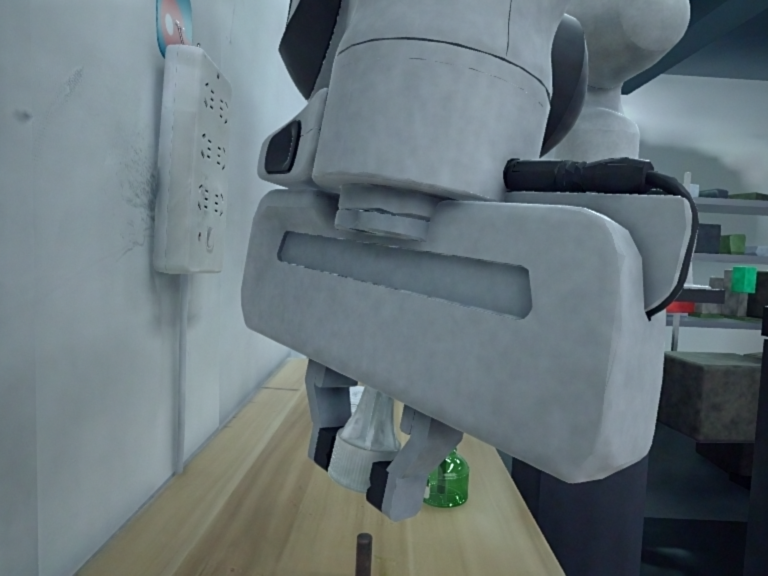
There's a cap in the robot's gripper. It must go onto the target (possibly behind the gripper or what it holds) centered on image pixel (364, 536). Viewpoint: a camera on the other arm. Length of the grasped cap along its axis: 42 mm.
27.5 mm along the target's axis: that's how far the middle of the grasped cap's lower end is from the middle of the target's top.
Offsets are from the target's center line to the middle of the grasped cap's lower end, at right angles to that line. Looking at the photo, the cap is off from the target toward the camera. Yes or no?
Yes
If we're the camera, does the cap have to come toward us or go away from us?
away from us
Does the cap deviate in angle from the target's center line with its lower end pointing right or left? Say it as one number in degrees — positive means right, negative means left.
-9
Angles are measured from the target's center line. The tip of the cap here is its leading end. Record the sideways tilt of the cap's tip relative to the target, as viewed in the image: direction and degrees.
Left, 9°
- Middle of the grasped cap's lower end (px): (361, 477)
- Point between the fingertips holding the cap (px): (358, 489)
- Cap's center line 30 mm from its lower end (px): (375, 408)
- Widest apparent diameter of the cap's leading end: 68 px
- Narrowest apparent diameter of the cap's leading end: 28 px
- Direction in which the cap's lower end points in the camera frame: [-0.20, 0.98, 0.03]
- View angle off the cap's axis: 67°
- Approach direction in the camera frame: [-0.05, 1.00, 0.05]
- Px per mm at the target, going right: 2.3
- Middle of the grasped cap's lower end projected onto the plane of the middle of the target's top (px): (358, 541)
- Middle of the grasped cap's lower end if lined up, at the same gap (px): (367, 474)
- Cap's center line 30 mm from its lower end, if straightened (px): (364, 407)
